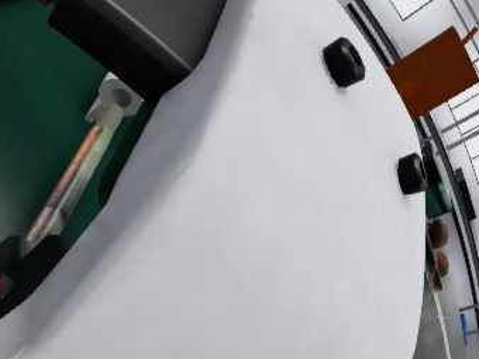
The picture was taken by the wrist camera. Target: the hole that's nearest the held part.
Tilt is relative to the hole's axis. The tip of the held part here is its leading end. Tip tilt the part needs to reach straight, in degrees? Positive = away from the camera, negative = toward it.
+5°
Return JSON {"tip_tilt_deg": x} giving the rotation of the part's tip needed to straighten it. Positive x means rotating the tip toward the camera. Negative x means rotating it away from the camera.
{"tip_tilt_deg": -5}
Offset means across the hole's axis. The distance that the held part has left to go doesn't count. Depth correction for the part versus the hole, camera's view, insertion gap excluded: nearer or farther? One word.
farther
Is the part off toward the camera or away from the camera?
toward the camera
